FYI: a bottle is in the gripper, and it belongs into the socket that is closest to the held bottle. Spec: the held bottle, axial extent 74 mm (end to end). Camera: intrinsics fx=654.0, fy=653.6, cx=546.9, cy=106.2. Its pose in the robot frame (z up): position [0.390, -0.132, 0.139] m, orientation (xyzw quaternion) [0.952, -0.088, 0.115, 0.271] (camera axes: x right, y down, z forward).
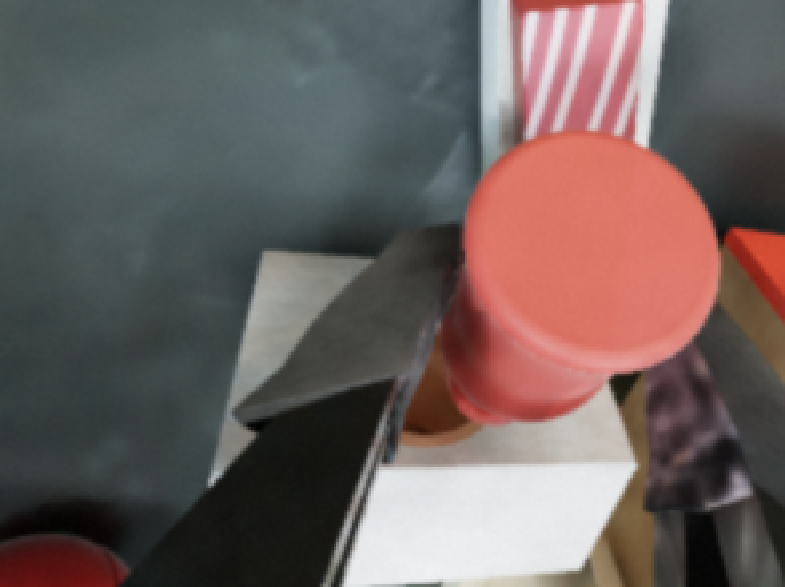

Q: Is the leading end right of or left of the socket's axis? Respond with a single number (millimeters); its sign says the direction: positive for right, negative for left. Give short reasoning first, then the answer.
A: Leading end at (494, 373), socket at (424, 375)
Gap along the axis ≈ 14.1 mm
Pushed straight in, it lands at (478, 418)
Its miss has a component of 65.1 px right
Scale that way ≈ 4.51 px/mm
Offset = 65.1 / 4.51 = 14.4 mm
=> 14.4
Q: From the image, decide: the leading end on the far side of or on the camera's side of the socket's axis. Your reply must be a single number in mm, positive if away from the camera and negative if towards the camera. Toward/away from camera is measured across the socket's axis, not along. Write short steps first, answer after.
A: Leading end at (494, 373), socket at (424, 375)
Gap along the axis ≈ 14.1 mm
Pushed straight in, it lands at (478, 418)
Its miss has a component of 24.3 px towards the camera
Scale that way ≈ 3.82 px/mm
Offset = 24.3 / 3.82 = 6.4 mm
=> -6.4
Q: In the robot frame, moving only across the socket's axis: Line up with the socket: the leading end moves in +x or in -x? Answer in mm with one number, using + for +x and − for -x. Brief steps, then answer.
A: Move right ≈ -14.4 mm, along [0.84, -0.36, 0.41]
Move away from the camera ≈ 6.3 mm, along [0.37, -0.16, -0.91]
x: -14.4 × 0.84 + 6.3 × 0.37 = -9.8 mm
=> -9.8
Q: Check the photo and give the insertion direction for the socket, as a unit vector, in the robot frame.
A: [-0.40, -0.92, 0.00]
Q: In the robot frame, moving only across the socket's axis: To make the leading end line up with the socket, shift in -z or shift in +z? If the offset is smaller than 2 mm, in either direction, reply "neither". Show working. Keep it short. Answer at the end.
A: Move right ≈ -14.4 mm, along [0.84, -0.36, 0.41]
Move away from the camera ≈ 6.3 mm, along [0.37, -0.16, -0.91]
z: -14.4 × 0.41 + 6.3 × -0.91 = -11.6 mm
=> -z
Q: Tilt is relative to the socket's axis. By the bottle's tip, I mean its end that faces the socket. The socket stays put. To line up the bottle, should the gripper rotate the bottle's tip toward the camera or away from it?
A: Rotate the tip 28° toward the camera.
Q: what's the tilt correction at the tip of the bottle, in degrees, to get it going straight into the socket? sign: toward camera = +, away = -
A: +28°
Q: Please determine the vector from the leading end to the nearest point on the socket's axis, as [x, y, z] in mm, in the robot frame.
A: [-9.7, 4.2, -11.7]
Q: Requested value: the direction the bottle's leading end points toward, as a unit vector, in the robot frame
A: [-0.22, -0.87, -0.45]
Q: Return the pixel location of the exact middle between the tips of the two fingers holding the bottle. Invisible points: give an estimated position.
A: (558, 246)
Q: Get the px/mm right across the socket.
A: 4.4
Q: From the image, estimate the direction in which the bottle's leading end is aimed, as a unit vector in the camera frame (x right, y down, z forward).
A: [-0.24, 0.55, 0.80]
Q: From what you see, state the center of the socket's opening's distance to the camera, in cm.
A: 16.2 cm
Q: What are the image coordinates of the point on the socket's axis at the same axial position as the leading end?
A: (437, 330)
